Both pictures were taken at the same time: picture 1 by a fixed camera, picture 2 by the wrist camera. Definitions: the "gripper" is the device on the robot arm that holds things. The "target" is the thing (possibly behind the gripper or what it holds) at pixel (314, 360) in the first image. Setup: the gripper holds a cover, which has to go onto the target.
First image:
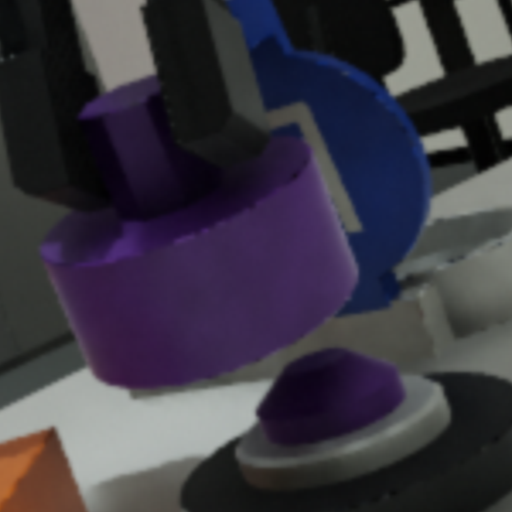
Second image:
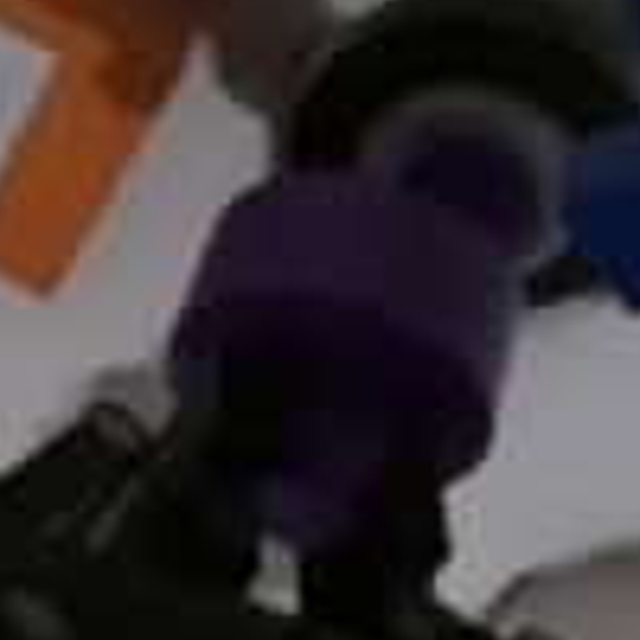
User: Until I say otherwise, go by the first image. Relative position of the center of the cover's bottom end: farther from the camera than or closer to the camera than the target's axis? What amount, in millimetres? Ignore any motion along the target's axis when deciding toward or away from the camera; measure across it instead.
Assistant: 2.9 mm closer

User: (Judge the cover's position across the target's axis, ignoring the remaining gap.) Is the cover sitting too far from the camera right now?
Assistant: No

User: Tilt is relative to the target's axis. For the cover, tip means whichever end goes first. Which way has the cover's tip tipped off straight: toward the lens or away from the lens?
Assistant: Away from the lens, by 9°.
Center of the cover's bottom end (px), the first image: (221,316)
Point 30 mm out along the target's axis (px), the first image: (238,154)
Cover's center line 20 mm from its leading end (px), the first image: (166,182)
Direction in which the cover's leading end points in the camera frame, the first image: [0.39, 0.90, 0.21]
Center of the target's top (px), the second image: (460,236)
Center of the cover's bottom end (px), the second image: (363,283)
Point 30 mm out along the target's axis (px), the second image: (426,412)
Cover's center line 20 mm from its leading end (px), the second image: (321,418)
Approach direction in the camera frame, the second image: [0.15, -0.53, 0.83]
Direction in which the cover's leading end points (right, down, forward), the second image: [0.22, -0.64, 0.73]
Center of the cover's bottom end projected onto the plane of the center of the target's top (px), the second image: (378,226)
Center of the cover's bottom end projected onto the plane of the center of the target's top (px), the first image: (248,389)

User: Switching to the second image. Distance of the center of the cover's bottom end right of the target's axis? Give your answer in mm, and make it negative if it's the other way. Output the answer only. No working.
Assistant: -10.0

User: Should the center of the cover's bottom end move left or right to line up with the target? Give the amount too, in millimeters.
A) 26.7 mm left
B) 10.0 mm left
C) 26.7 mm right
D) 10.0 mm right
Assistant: D
